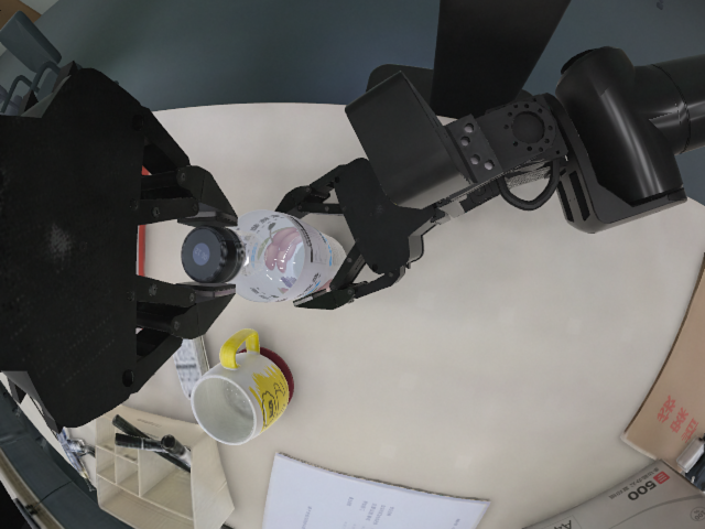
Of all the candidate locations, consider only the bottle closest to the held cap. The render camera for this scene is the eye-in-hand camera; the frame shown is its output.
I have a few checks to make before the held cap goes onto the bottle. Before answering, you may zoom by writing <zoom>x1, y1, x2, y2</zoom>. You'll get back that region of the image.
<zoom>160, 210, 280, 330</zoom>
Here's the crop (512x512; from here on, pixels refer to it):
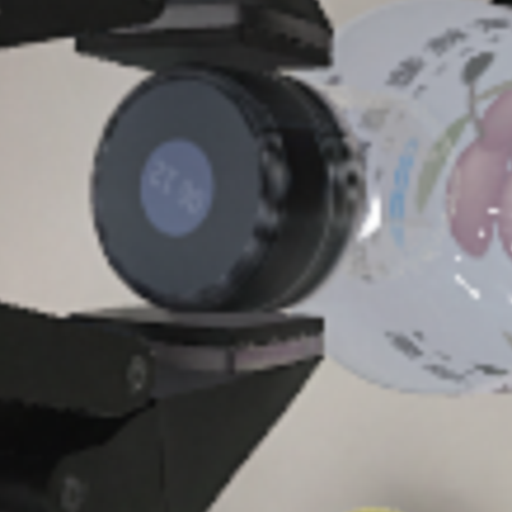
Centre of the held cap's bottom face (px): (266, 192)
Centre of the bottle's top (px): (304, 174)
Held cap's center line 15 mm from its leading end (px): (201, 188)
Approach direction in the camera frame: [0.16, 0.03, 0.99]
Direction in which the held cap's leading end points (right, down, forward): [0.16, 0.01, 0.99]
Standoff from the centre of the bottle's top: 2.2 mm
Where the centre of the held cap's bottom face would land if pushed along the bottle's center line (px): (274, 193)
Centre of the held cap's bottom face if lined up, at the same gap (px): (295, 173)
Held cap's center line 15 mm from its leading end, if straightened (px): (202, 185)

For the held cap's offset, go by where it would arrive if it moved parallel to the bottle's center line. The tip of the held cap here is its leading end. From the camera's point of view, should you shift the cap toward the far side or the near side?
The near side

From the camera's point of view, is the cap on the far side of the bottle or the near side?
The far side

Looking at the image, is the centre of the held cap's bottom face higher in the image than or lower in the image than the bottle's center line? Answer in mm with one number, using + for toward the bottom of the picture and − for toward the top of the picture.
2.9

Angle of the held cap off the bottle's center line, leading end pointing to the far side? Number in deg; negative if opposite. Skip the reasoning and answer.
0

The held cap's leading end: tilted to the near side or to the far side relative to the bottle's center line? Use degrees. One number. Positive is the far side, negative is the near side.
0
